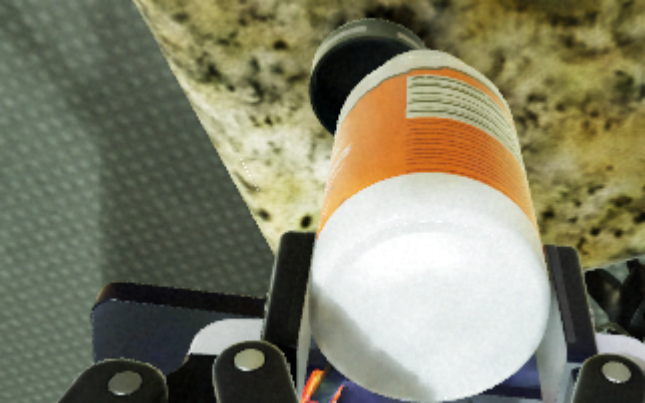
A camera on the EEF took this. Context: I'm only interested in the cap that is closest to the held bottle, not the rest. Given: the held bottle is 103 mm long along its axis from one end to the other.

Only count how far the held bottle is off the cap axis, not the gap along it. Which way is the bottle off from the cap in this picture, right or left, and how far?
Right, 16 mm
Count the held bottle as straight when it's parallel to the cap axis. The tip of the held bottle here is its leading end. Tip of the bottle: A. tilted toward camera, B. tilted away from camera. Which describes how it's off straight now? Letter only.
B
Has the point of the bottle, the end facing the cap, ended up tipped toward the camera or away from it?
Away from it
